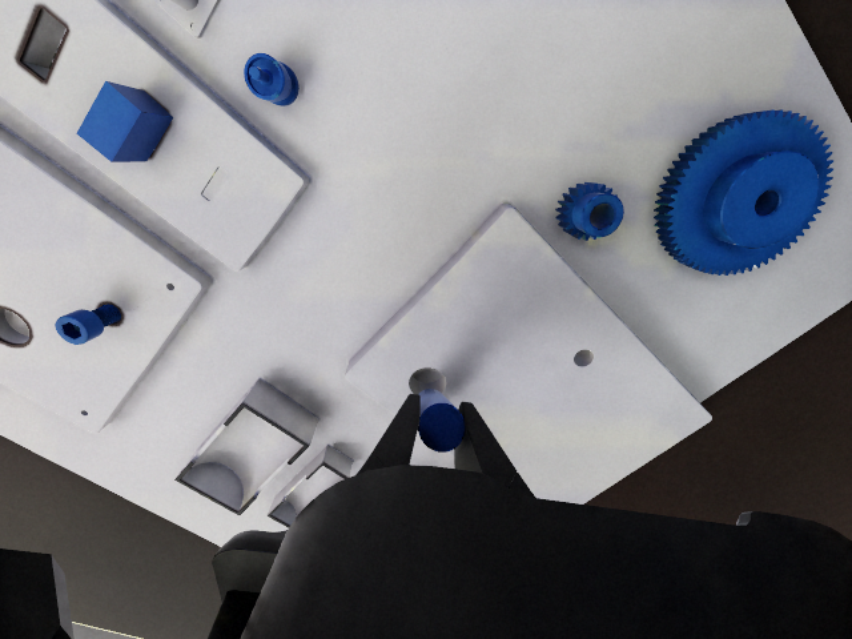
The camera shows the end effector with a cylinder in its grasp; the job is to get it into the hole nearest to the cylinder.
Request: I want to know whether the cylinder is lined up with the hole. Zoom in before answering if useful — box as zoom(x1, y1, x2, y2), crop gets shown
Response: zoom(290, 330, 540, 580)
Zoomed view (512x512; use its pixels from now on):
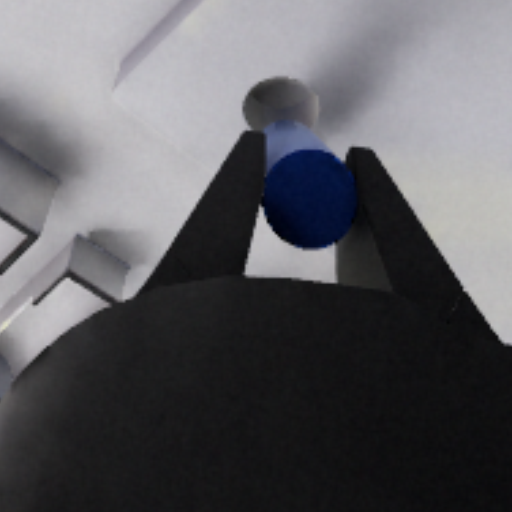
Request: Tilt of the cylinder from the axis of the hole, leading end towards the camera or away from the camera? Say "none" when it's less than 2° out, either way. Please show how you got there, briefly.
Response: If it were straight, the cylinder would be seen about 37° from end-on
It's seen about 9° from end-on
Its back end leans 37 - 9 = 28° towards the camera, so its leading end points away from the camera
Answer: Away
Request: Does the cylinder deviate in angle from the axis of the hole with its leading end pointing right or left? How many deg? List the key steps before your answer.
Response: Leading end at (287, 155)
30 mm back along its center line: (299, 178)
If it were straight, that would be at (289, 254)
The difference has a component of 11.9 px right
At about 5.4 px/mm, that's 11.9 / 5.4 = 2.2 mm
Its back end leans asin(2.2 / 30) = 4° that way, so its leading end points left
Answer: 4° left
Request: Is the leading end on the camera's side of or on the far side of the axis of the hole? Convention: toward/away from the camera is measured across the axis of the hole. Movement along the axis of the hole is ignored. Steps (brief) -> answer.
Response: Leading end at (287, 155), hole at (280, 109)
Gap along the axis ≈ 8.9 mm
Pushed straight in, it lands at (286, 132)
Its miss has a component of 23.3 px away from the camera
Scale that way ≈ 3.62 px/mm
Offset = 23.3 / 3.62 = 6.4 mm
Answer: Far side
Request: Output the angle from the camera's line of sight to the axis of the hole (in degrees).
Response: 33
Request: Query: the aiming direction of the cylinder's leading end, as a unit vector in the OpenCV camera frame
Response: [-0.07, 0.09, 0.99]
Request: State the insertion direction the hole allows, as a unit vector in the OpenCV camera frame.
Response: [0.00, -0.40, 0.92]
